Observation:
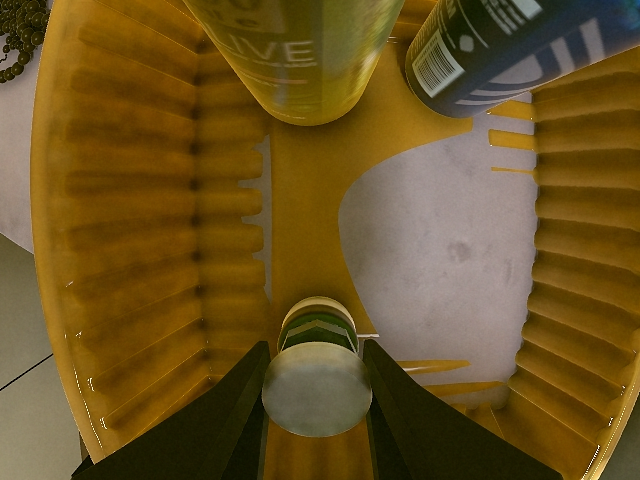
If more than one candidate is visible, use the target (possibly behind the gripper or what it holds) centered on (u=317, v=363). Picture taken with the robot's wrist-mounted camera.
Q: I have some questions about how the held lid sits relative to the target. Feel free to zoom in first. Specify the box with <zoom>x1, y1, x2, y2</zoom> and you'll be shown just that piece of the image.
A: <zoom>260, 290, 420, 450</zoom>
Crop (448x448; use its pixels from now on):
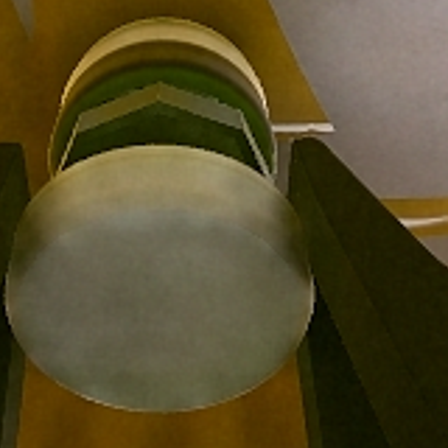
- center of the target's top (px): (162, 205)
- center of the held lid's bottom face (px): (159, 263)
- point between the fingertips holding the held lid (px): (158, 180)
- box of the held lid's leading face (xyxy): [14, 142, 306, 362]
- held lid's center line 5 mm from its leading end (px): (159, 293)
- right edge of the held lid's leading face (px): (306, 261)
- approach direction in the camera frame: [0.00, -0.12, 0.99]
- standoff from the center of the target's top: 9.7 mm
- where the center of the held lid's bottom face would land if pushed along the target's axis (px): (160, 222)

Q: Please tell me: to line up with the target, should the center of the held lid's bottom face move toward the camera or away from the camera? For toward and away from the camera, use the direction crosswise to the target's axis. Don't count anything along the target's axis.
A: toward

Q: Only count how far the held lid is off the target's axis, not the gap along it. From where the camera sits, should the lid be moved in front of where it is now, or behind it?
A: in front

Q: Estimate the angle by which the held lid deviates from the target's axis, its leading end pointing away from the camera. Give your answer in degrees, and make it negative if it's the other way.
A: -9

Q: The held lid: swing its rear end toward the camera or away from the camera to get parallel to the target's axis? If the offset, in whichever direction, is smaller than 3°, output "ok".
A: toward
